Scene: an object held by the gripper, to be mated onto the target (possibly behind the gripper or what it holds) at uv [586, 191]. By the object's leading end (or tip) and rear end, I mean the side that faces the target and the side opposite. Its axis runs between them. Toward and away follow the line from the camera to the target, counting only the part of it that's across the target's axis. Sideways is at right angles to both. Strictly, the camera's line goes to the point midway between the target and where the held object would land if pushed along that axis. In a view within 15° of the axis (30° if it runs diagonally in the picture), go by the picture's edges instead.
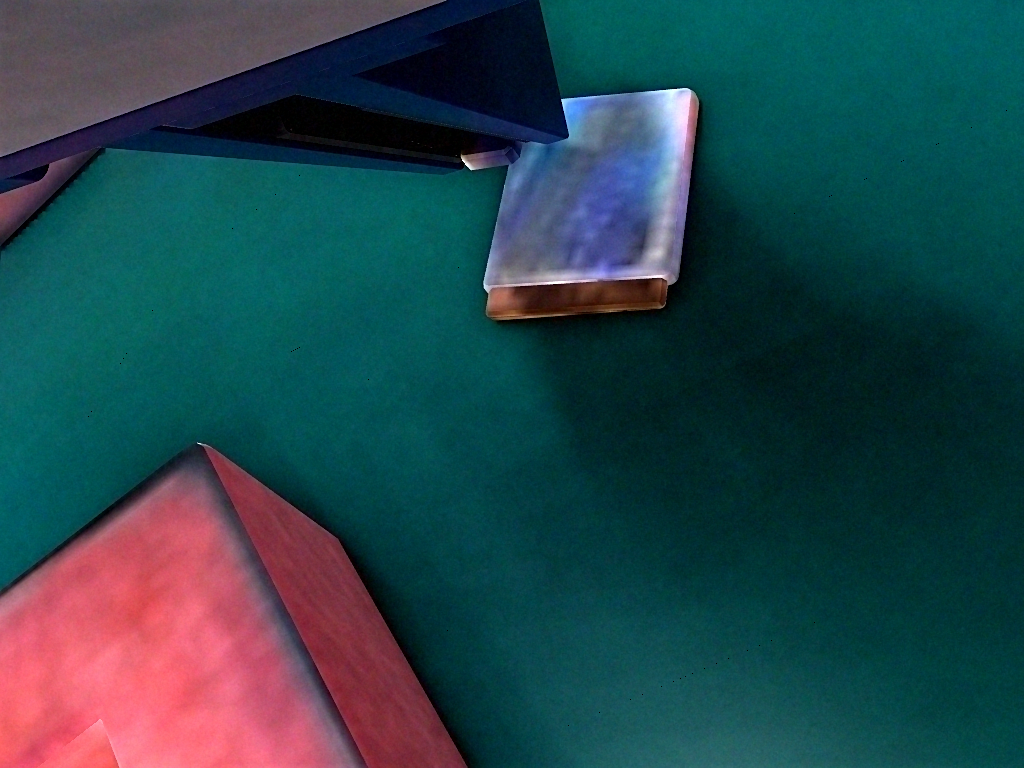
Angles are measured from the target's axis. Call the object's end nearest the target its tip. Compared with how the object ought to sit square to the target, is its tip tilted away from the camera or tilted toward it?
Toward it

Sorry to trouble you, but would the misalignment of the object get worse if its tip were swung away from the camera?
No

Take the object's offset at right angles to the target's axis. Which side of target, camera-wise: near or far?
Far.

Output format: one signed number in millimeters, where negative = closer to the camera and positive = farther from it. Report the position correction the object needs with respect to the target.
-7

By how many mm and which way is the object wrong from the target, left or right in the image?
6 mm left

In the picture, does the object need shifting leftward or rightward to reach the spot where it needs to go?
It needs shifting rightward.
